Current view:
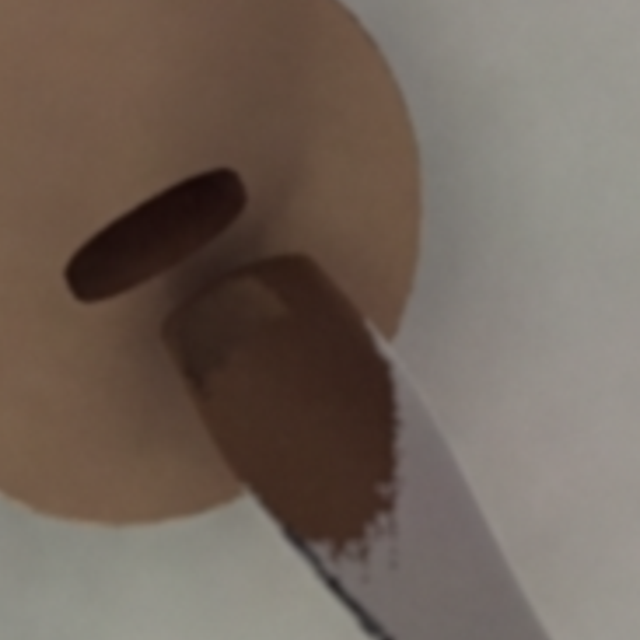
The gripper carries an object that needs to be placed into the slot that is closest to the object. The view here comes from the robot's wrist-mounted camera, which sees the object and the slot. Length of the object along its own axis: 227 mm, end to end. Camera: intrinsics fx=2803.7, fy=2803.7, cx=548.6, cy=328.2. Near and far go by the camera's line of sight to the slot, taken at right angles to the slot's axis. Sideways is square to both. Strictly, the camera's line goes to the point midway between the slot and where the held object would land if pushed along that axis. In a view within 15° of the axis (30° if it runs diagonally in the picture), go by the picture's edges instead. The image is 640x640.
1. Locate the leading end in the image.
(233, 293)

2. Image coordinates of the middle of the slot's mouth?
(157, 235)

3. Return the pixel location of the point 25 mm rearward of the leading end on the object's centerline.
(284, 368)

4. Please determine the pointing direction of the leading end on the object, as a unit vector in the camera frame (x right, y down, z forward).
[-0.31, -0.31, 0.90]

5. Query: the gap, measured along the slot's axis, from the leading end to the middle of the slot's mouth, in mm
3 mm

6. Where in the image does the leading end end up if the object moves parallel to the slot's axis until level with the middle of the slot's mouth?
(219, 286)

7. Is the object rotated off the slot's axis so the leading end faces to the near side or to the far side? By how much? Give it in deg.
Far side, 9°

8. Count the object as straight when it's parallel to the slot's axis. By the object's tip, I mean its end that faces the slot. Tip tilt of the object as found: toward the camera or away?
As found, the tip is tilted 9° away from the camera.

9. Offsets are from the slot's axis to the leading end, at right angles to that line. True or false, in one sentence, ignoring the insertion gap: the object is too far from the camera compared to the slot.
True, it is too far from the camera.

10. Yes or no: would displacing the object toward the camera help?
Yes
